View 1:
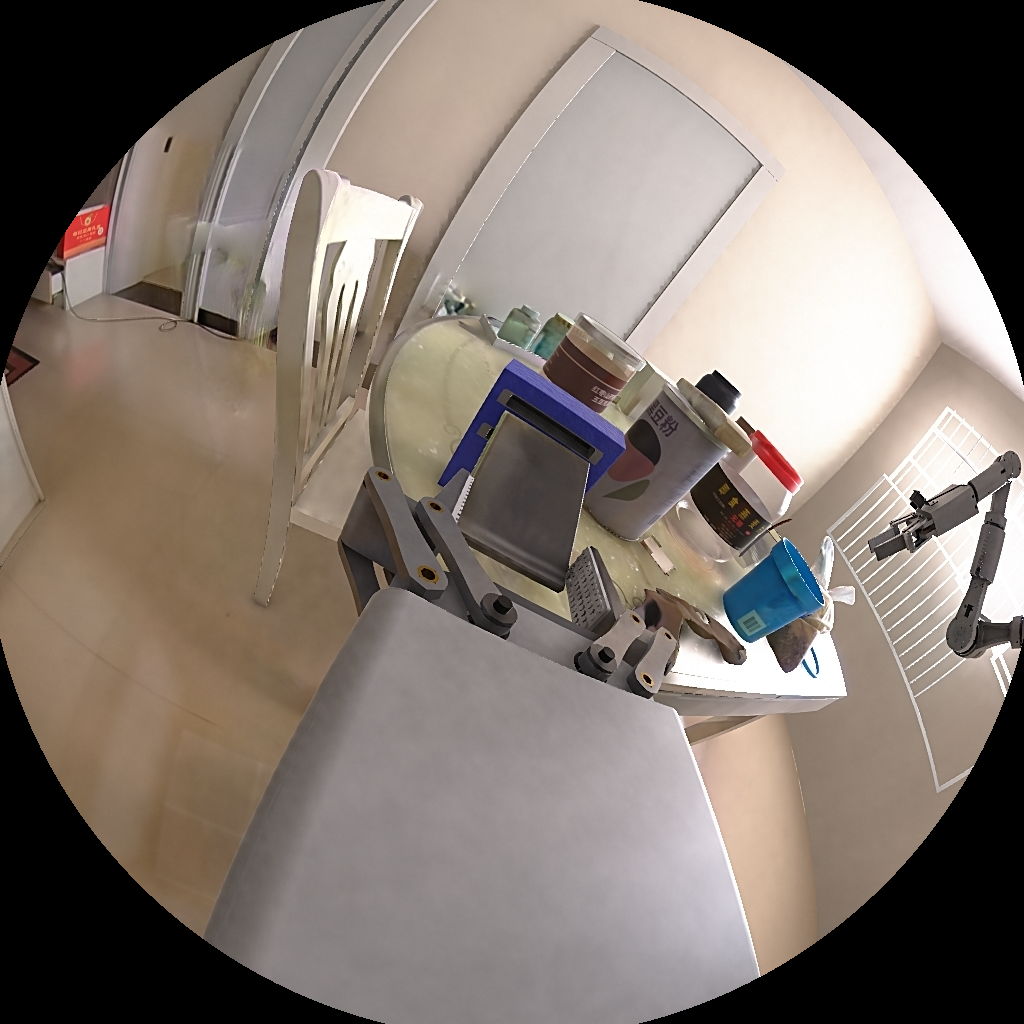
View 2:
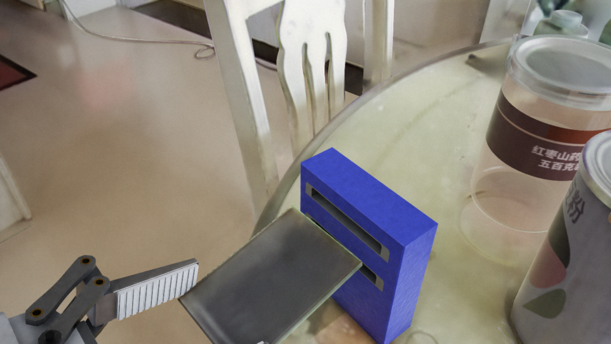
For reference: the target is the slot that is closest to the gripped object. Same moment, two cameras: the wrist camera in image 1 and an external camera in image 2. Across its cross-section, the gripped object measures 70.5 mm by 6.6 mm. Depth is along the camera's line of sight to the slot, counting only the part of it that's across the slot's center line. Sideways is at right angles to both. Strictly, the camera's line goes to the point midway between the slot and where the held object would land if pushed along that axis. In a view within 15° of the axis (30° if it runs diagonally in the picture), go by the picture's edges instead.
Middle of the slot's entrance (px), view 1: [551, 426]
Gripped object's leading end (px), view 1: [547, 439]
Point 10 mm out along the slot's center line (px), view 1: [550, 432]
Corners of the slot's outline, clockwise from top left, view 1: [512, 393], [596, 449], [588, 459], [505, 404]
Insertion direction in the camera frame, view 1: [0.21, -0.57, 0.79]
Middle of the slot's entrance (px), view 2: [344, 219]
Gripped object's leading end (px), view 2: [325, 233]
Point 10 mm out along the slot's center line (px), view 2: [333, 225]
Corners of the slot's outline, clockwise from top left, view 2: [311, 186], [382, 245], [380, 255], [311, 196]
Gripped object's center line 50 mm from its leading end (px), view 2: [271, 280]
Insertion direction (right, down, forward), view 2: [0.78, -0.39, 0.48]
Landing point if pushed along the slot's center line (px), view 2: [344, 221]
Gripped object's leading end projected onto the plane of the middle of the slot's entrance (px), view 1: [550, 429]

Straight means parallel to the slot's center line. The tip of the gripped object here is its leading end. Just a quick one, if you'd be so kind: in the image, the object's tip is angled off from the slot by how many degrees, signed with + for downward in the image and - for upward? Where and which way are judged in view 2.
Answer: -10°

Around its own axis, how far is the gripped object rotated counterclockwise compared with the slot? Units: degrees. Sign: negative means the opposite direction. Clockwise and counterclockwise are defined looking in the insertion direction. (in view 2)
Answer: -1

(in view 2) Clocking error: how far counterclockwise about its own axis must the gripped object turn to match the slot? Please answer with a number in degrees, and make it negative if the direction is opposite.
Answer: 1

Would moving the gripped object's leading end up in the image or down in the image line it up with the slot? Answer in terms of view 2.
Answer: Up

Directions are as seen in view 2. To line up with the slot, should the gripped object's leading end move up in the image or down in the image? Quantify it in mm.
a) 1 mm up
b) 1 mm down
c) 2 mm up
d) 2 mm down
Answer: c

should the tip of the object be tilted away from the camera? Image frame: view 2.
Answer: yes

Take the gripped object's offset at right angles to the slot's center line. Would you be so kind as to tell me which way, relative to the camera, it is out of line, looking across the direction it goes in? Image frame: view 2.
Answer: Away from the camera

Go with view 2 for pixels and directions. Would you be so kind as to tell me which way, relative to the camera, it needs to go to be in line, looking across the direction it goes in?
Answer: Toward the camera
